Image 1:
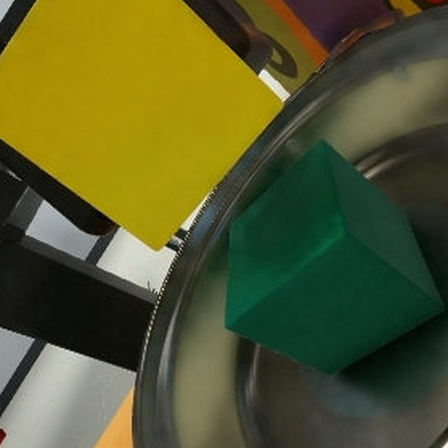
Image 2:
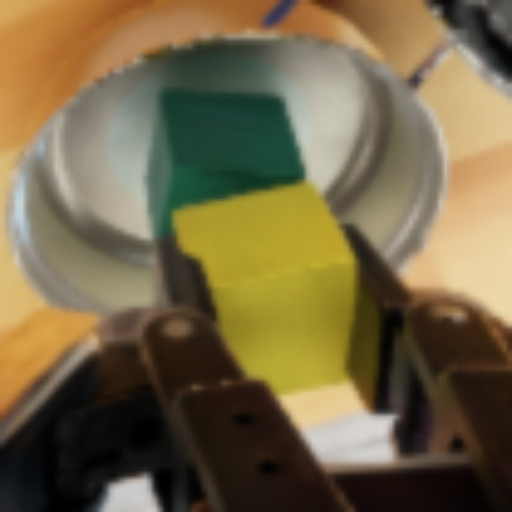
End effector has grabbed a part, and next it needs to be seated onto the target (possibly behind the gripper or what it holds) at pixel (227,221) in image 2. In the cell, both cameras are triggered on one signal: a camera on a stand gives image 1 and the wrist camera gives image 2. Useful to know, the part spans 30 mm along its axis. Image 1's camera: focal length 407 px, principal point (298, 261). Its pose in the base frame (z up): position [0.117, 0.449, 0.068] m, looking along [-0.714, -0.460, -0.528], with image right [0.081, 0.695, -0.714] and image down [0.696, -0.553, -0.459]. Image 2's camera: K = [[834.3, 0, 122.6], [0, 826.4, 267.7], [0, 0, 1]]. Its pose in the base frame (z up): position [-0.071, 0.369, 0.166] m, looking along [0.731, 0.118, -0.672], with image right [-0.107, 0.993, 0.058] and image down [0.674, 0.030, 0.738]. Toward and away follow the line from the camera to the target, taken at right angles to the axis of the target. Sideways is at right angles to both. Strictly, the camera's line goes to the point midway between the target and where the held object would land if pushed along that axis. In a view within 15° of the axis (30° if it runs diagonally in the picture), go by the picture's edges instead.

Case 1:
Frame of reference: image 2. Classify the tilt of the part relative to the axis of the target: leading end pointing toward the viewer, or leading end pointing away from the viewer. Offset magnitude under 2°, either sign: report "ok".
Away

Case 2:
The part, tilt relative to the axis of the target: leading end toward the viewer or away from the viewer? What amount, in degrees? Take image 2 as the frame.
Away, 13°

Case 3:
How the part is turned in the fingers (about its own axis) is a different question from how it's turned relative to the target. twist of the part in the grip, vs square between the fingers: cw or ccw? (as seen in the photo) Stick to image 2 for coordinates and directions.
ccw

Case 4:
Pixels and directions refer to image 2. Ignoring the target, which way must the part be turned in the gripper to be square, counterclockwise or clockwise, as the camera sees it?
It must be turned clockwise in the gripper.

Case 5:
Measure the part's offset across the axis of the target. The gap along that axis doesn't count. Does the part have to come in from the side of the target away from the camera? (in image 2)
No

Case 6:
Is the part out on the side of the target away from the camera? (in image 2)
No

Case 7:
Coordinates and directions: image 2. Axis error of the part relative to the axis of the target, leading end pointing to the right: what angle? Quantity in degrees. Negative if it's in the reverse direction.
-4

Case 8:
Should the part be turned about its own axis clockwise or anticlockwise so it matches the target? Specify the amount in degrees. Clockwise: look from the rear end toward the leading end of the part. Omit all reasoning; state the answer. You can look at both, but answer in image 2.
Clockwise, 17°

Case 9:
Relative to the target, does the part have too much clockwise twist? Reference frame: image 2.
No.
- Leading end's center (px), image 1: (223, 166)
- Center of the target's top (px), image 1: (273, 228)
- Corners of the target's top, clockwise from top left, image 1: (228, 225), (321, 135), (346, 232), (221, 330)
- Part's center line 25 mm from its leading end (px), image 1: (97, 57)
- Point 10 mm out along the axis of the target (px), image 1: (231, 199)
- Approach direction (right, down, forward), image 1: [0.71, 0.46, 0.53]
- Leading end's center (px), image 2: (250, 252)
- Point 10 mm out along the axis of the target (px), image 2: (234, 253)
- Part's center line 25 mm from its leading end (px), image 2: (276, 324)
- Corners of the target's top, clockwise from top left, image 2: (171, 168), (309, 174), (276, 267), (153, 263)
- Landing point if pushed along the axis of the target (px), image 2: (240, 208)
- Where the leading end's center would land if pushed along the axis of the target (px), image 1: (280, 207)

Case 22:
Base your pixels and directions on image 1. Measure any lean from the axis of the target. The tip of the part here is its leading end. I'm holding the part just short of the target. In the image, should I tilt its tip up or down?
Up

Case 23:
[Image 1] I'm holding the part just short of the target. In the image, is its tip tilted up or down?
Down
